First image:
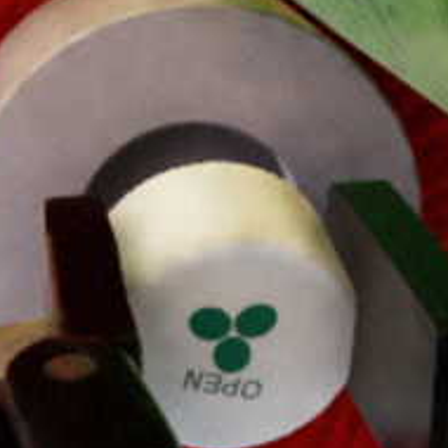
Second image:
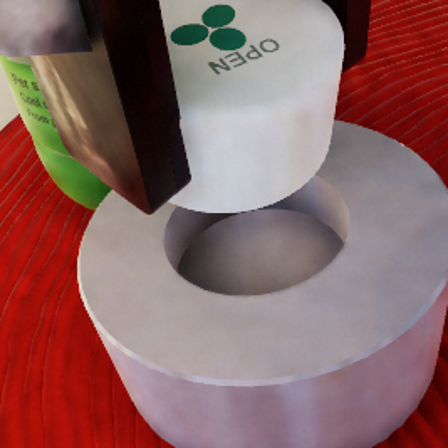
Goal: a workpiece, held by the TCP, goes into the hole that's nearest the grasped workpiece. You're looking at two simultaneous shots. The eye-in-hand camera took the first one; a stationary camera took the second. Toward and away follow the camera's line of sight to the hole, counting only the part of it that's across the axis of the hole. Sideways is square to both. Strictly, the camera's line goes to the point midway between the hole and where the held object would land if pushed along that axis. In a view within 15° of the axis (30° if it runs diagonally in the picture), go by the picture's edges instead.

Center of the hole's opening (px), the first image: (189, 233)
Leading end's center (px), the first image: (205, 266)
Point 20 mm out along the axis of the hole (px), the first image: (217, 289)
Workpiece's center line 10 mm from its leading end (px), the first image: (220, 312)
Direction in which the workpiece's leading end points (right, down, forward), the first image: [-0.04, -0.44, 0.90]
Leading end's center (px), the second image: (225, 140)
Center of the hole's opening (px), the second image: (253, 225)
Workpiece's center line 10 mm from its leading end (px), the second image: (224, 84)
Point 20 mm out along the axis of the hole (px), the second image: (237, 125)
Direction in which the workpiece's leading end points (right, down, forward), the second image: [0.12, 0.52, 0.85]
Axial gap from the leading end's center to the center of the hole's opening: 17 mm
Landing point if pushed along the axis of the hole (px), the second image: (240, 224)
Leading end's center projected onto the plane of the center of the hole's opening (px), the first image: (182, 220)
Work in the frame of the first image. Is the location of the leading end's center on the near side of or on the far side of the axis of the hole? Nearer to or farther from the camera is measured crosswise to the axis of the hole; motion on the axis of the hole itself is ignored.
Near side
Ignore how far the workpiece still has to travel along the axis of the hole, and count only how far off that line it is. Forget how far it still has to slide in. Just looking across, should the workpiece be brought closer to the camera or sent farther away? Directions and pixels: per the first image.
farther away
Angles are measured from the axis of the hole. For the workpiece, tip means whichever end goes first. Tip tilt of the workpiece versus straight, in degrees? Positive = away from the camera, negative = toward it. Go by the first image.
-10°
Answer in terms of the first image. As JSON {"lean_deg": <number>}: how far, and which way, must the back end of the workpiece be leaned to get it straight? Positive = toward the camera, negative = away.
{"lean_deg": 10}
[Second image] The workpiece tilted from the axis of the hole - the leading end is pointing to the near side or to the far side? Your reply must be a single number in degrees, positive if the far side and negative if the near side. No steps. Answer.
9
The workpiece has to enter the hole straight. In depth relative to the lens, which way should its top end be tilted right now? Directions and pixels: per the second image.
Away from the lens
